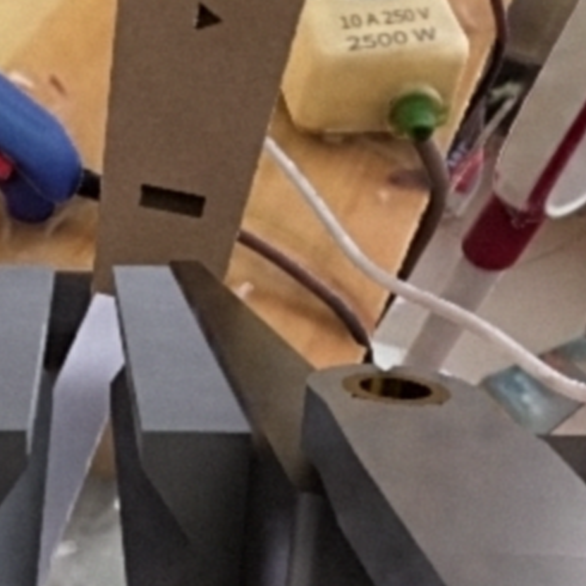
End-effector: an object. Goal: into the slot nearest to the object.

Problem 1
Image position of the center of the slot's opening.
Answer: [171, 201]
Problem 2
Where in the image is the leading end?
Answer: [121, 305]
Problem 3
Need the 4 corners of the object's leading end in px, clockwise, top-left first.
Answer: [95, 291], [149, 306], [147, 318], [95, 304]
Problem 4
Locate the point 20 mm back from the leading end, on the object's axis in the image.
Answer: [80, 403]
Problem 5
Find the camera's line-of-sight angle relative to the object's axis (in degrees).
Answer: 48
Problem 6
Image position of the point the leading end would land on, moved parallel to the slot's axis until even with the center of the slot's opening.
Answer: [147, 210]
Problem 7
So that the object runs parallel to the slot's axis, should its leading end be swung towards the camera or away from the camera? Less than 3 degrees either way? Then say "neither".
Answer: Towards
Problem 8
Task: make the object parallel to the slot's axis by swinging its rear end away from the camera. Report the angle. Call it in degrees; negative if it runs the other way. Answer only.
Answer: 4
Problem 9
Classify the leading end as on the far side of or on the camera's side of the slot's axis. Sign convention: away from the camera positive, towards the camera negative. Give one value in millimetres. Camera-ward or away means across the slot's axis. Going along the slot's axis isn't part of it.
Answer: 3.3
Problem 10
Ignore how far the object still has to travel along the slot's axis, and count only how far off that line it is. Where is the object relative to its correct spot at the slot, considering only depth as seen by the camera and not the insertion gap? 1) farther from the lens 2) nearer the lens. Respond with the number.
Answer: 1
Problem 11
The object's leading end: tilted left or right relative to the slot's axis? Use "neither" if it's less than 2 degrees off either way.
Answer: Right
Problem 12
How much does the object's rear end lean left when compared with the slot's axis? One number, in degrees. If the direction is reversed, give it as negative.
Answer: 6
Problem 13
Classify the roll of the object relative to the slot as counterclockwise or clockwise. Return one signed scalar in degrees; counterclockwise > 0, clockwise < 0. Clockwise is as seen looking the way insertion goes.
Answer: 2
